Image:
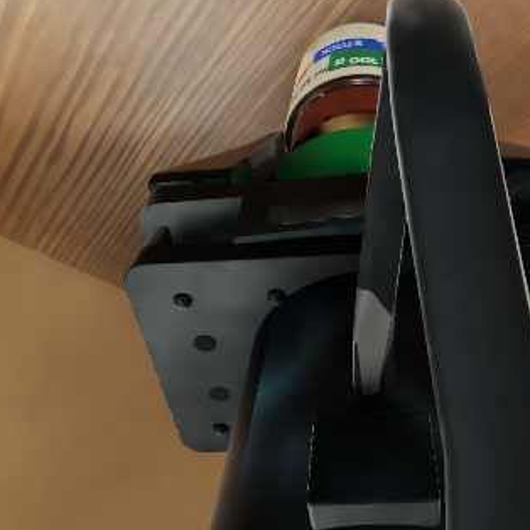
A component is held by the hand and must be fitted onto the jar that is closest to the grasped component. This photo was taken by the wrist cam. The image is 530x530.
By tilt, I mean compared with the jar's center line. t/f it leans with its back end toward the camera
false
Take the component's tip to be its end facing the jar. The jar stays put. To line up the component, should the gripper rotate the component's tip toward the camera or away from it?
Rotate the tip 13° away from the camera.
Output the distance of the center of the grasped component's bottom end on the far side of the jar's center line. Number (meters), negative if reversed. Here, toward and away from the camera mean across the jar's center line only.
-0.001
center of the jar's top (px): (362, 173)
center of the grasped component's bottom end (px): (365, 187)
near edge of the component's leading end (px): (363, 126)
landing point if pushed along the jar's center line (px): (364, 172)
